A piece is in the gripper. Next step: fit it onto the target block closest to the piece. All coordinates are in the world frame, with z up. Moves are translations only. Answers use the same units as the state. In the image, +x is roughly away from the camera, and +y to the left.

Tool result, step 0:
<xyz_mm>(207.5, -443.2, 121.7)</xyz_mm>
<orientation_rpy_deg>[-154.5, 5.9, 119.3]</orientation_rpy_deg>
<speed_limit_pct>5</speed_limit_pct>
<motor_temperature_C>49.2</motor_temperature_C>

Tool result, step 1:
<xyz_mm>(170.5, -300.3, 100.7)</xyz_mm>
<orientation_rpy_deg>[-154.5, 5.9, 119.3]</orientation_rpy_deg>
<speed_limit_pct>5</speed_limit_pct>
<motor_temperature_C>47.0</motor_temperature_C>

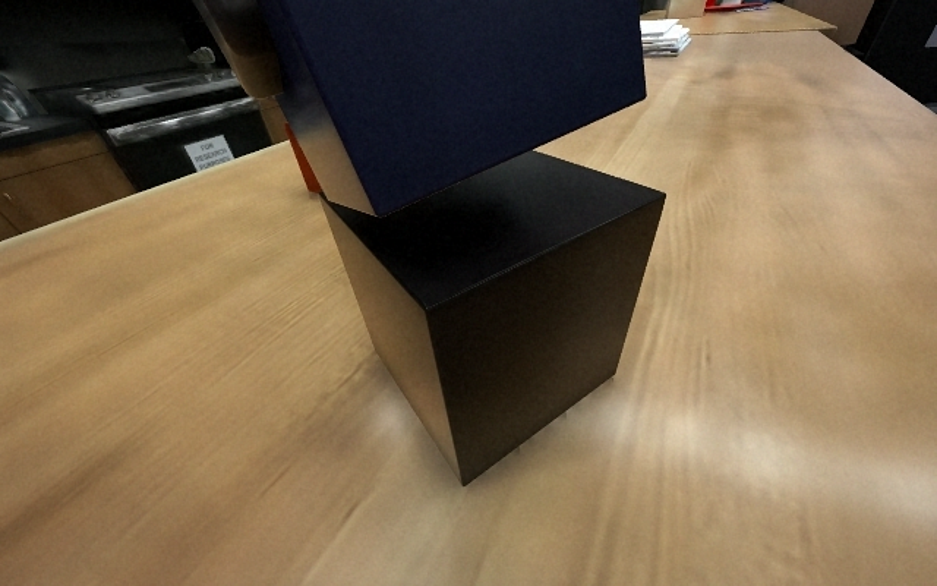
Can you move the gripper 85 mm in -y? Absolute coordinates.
(170.5, -385.3, 100.7)
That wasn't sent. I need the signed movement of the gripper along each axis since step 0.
(-37.0, 142.9, -21.0)
